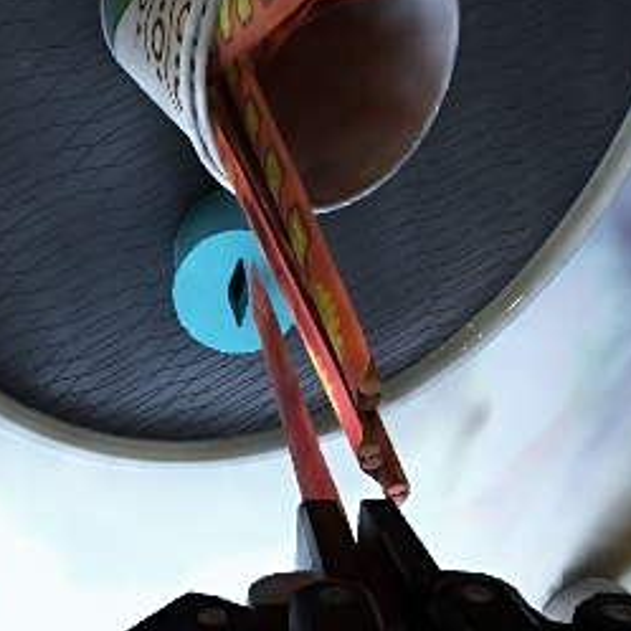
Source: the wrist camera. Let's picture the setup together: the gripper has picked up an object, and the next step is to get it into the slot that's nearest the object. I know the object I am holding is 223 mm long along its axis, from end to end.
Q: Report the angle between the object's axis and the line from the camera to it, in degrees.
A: 17.5 deg
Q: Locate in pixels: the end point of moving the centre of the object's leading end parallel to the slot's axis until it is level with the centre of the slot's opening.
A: (251, 284)
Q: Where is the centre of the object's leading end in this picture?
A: (251, 288)
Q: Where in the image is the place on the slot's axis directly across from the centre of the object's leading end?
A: (238, 297)
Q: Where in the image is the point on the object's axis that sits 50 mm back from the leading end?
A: (264, 329)
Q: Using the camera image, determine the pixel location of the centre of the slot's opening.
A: (238, 293)
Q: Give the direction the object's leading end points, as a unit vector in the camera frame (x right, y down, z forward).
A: [-0.01, -0.48, 0.88]
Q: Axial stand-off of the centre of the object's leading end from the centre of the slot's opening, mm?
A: Unclear from this far: about 0 to 20 mm. A closer look would settle it.
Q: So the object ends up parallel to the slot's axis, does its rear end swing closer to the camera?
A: no
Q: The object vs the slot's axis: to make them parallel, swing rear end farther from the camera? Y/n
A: yes
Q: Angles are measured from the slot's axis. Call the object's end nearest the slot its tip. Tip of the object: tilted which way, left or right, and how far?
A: 2.8° to the left
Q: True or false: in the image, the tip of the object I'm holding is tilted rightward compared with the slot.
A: False
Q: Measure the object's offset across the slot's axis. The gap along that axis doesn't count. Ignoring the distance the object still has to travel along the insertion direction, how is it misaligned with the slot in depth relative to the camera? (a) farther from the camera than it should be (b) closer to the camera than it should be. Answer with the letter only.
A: b
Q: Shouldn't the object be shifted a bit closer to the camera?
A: No
